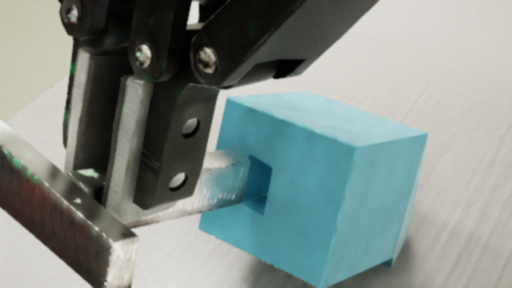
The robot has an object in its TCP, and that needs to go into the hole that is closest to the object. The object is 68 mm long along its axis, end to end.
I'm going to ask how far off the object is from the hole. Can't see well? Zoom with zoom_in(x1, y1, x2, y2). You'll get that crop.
zoom_in(180, 100, 310, 230)
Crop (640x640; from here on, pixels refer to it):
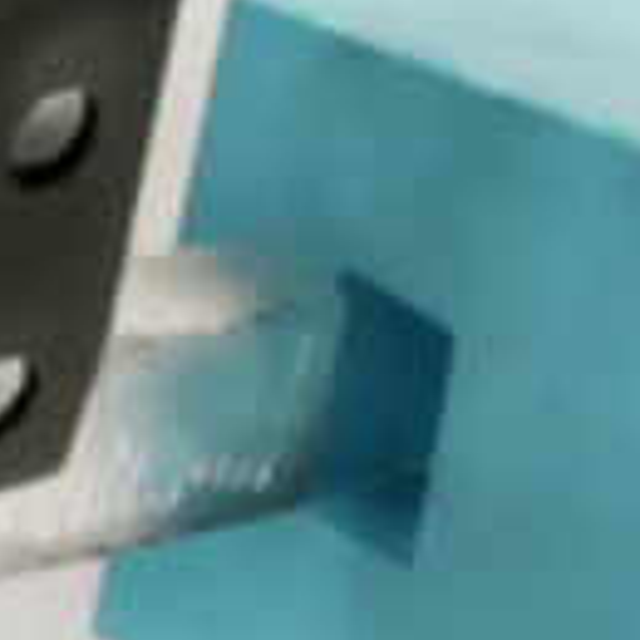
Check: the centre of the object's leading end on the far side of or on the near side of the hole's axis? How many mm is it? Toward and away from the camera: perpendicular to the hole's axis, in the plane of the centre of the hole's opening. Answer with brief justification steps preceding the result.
Leading end at (284, 370), hole at (374, 417)
Gap along the axis ≈ 7.1 mm
Pushed straight in, it lands at (354, 356)
Its miss has a component of 7.0 px to the far side
Scale that way ≈ 13.65 px/mm
Offset = 7.0 / 13.65 = 0.5 mm
So: Far side, 0.5 mm
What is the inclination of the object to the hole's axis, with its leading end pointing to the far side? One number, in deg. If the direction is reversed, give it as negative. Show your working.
If it were straight, the object would be seen about 37° from end-on
It's seen about 43° from end-on
Its rear end leans 43 - 37 = 6° to the far side, so its leading end points to the near side
So: -6
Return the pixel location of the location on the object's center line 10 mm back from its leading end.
(166, 391)
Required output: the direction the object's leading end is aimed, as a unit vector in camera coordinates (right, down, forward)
[0.65, -0.09, 0.75]
